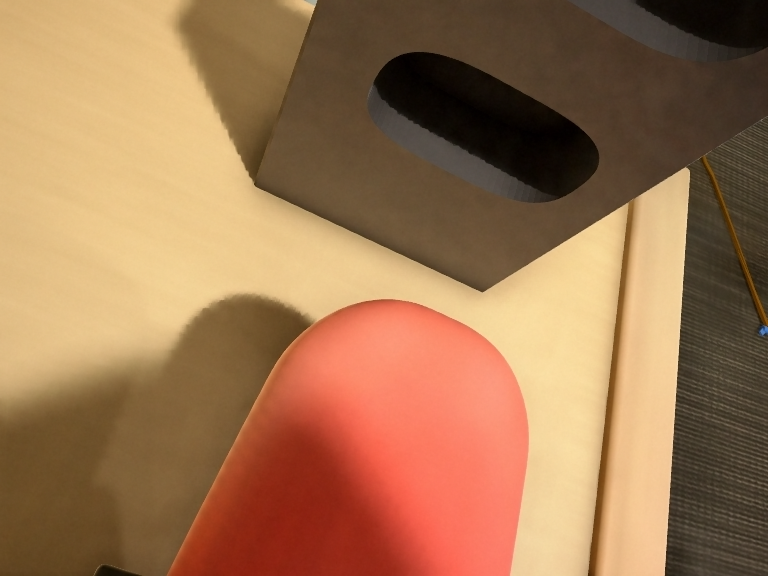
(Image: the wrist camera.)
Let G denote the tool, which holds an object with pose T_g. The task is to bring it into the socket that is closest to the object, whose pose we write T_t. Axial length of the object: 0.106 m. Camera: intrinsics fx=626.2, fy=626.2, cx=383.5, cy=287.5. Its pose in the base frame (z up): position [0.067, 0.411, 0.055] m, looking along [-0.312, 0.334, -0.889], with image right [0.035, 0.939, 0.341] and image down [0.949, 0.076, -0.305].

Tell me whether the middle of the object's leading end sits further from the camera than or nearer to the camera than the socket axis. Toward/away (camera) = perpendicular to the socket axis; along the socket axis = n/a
Nearer
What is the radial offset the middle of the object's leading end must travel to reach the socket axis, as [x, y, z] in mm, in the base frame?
[0.1, 0.3, -3.3]
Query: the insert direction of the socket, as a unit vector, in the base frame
[-0.94, 0.35, 0.00]
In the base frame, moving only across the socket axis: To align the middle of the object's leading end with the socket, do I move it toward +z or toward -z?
-z
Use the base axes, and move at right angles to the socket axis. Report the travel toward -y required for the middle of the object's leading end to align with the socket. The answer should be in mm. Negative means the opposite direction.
-0.3
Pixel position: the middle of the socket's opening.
(480, 135)
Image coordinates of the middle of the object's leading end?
(429, 321)
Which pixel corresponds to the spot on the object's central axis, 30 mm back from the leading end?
(357, 544)
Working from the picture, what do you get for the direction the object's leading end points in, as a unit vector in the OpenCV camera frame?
[0.31, -0.86, 0.40]
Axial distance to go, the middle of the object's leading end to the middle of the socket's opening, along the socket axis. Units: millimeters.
35.8 mm
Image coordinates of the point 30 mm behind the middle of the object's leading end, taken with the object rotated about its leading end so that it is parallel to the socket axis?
(361, 545)
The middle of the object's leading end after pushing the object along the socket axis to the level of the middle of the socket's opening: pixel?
(488, 124)
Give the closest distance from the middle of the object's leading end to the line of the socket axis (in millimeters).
3.3 mm
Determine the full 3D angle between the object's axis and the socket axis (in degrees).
1°
